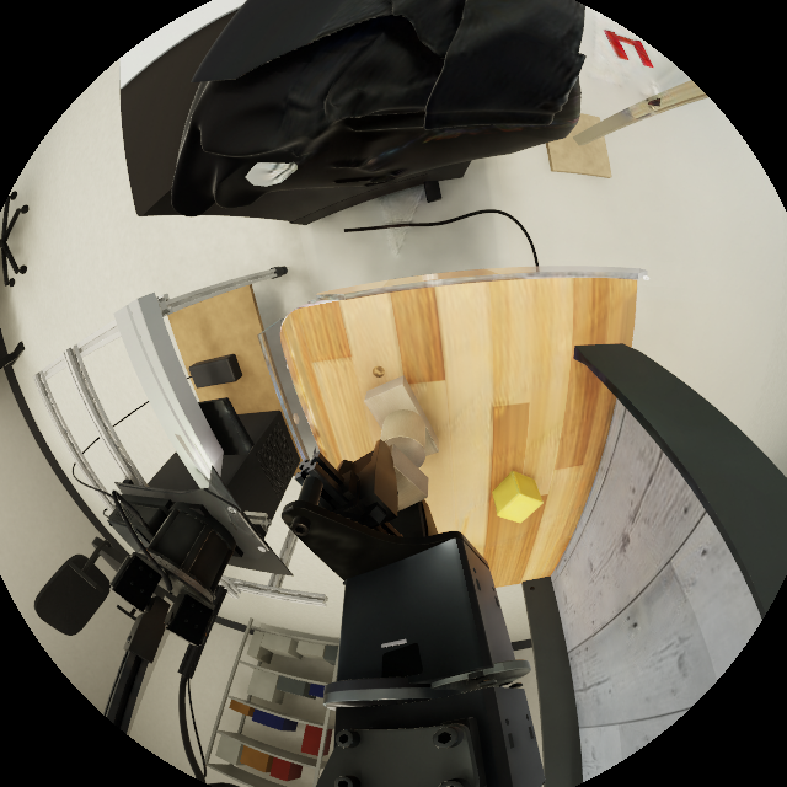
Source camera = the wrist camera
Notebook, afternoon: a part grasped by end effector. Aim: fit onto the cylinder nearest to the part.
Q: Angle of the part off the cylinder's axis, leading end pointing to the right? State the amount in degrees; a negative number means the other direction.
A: 2
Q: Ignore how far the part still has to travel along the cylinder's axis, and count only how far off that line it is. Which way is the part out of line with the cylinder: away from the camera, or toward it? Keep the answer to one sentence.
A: It is out of line toward the camera.
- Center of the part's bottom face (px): [389, 473]
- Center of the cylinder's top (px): [401, 455]
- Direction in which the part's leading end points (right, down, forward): [0.11, -0.47, 0.88]
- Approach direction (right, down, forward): [0.08, -0.47, 0.88]
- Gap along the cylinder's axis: 22 mm
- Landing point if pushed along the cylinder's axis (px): [393, 448]
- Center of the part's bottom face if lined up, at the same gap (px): [399, 480]
